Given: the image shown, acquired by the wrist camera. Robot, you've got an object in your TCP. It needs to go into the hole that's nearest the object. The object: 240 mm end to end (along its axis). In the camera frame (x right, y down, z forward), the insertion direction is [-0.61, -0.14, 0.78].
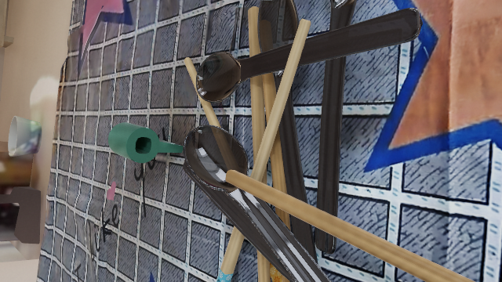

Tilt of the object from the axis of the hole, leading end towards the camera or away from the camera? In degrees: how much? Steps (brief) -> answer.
If it were straight, the object would be seen about 38° from end-on
It's seen about 36° from end-on
Its back end leans 38 - 36 = 2° towards the camera, so its leading end points away from the camera
=> Away, 2 degrees
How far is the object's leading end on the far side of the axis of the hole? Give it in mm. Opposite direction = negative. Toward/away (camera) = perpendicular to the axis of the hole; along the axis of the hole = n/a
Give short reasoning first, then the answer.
Leading end at [230, 175], hole at [143, 145]
Gap along the axis ≈ 110.2 mm
Pushed straight in, it lands at [146, 146]
Its miss has a component of 3.3 px away from the camera
Scale that way ≈ 1.21 px/mm
Offset = 3.3 / 1.21 = 2.7 mm
=> 2.7
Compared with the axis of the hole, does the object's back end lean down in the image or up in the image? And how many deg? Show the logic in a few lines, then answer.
Leading end at [230, 175]
50 mm back along its center line: [286, 202]
If it were straight, that would be at [290, 196]
The difference has a component of 7.2 px down in the image
At about 2.1 px/mm, that's 7.2 / 2.1 = 3.4 mm
Its back end leans asin(3.4 / 50) = 4° that way, so its leading end points up in the image
=> Down, 4 degrees
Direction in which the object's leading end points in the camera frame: [-0.57, -0.20, 0.80]
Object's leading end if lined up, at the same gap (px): [226, 174]
